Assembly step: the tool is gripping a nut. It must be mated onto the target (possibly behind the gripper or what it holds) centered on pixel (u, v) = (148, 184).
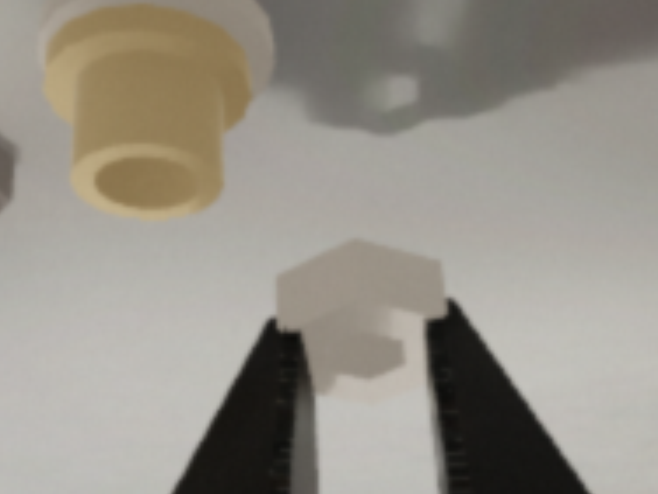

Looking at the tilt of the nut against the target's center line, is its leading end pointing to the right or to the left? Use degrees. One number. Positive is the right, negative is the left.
1
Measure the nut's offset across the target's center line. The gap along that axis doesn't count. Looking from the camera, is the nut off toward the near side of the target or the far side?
Far side
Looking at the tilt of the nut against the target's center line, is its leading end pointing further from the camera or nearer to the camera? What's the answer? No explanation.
further
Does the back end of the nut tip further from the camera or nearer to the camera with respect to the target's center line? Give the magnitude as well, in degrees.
nearer, 12°
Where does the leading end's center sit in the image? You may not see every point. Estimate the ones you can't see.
(361, 297)
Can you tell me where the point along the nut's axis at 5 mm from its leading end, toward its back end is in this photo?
(366, 356)
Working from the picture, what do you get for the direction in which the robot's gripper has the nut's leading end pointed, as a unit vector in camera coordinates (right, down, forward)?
[-0.07, -0.84, 0.54]
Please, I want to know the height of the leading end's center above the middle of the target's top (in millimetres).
6.2 mm
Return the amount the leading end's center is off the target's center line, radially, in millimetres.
15.2 mm
